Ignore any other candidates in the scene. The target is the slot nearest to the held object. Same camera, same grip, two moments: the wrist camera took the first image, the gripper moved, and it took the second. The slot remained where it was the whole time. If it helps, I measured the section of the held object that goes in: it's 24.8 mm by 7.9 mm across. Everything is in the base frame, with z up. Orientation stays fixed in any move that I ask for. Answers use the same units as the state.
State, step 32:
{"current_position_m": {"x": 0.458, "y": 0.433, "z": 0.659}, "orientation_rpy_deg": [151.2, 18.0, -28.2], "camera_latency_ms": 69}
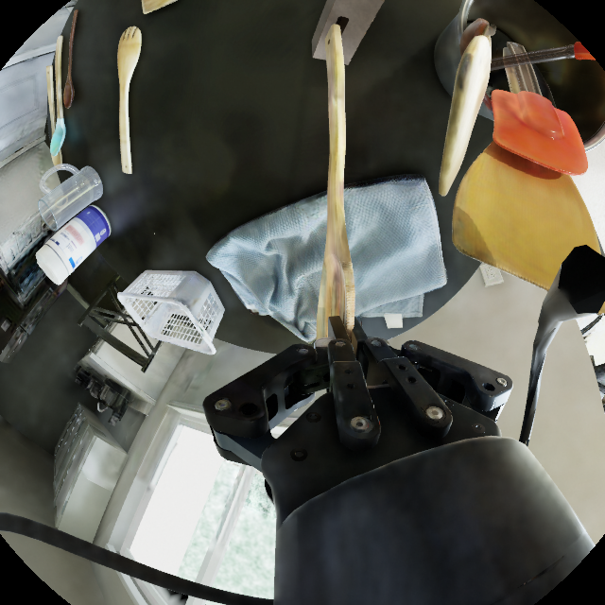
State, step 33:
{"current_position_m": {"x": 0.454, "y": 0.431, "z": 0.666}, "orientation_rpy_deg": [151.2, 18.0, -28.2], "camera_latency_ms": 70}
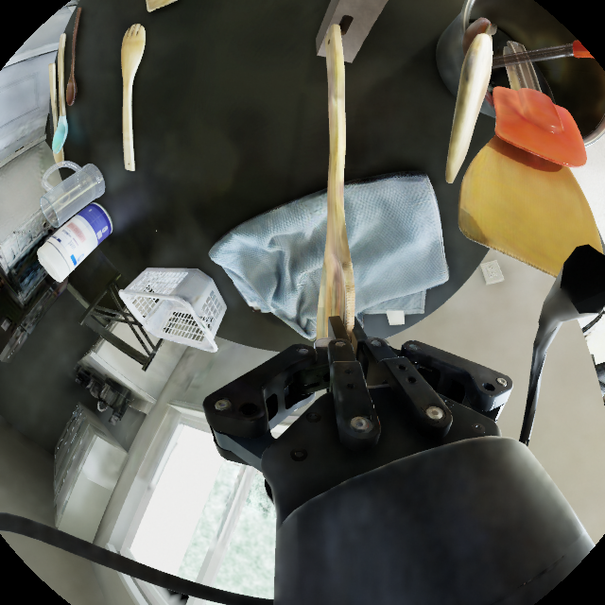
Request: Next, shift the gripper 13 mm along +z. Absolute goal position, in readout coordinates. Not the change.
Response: {"x": 0.454, "y": 0.431, "z": 0.679}
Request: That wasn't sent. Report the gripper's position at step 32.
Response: {"x": 0.458, "y": 0.433, "z": 0.659}
